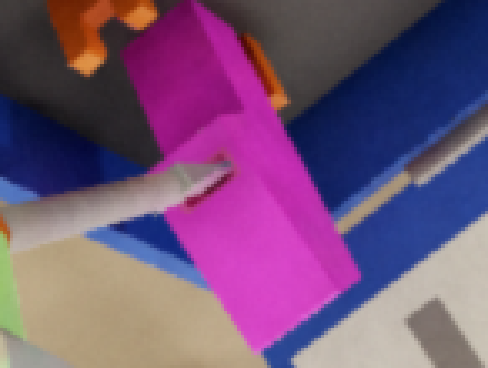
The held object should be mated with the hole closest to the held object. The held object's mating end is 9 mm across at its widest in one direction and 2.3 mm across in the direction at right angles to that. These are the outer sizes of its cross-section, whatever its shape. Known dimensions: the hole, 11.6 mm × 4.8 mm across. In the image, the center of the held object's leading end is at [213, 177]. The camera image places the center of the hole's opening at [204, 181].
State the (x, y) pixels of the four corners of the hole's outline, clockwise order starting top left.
[175, 188], [220, 152], [235, 174], [189, 209]
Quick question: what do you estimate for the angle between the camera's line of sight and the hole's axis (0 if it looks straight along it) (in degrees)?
20
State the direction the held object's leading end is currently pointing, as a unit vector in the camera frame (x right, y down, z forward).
[0.36, 0.14, 0.92]
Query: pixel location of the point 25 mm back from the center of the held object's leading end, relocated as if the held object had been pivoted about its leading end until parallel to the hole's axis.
[165, 190]
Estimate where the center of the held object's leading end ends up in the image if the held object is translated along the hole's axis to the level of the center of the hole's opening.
[217, 175]
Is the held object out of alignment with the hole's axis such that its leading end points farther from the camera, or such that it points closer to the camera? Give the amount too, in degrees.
1 degree farther
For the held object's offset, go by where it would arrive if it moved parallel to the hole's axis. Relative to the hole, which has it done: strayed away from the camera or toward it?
toward
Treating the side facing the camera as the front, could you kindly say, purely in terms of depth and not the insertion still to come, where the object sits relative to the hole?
In front of it
